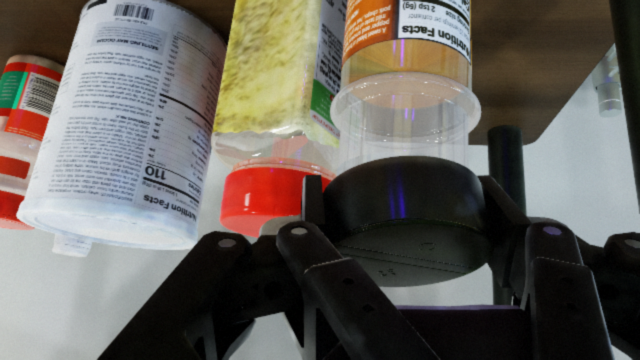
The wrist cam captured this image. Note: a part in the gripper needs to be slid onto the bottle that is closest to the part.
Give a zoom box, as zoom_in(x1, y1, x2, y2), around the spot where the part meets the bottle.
zoom_in(230, 0, 550, 320)
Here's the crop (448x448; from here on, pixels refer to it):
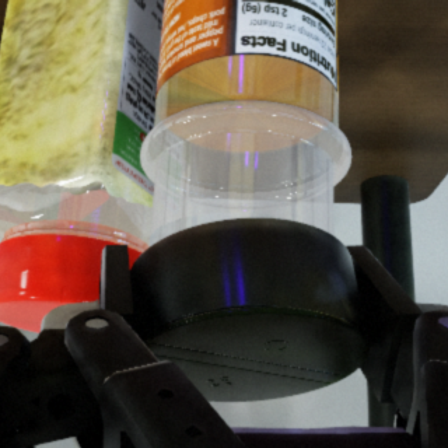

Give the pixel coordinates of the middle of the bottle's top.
[242, 173]

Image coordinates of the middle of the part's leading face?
[237, 279]

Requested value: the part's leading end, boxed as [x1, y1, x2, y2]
[128, 216, 351, 326]

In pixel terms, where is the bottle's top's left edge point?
[145, 172]

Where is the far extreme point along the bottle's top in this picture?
[241, 212]

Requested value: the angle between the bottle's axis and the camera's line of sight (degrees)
64

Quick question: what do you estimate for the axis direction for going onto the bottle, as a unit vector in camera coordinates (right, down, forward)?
[0.09, -0.94, 0.32]

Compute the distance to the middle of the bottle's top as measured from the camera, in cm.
17.4 cm

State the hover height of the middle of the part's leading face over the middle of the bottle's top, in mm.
29

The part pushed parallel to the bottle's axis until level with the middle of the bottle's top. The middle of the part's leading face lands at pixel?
[241, 174]

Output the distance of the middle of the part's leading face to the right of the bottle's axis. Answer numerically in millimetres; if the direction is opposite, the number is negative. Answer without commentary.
0

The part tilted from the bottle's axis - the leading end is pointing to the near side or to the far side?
far side

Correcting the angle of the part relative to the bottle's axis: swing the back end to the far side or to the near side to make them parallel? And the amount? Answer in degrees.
12° to the far side

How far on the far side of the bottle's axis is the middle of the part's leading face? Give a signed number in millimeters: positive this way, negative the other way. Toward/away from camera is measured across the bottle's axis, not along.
0

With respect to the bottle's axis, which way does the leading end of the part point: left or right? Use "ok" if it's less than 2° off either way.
left

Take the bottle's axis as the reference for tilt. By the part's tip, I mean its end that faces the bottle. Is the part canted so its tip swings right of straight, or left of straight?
Left
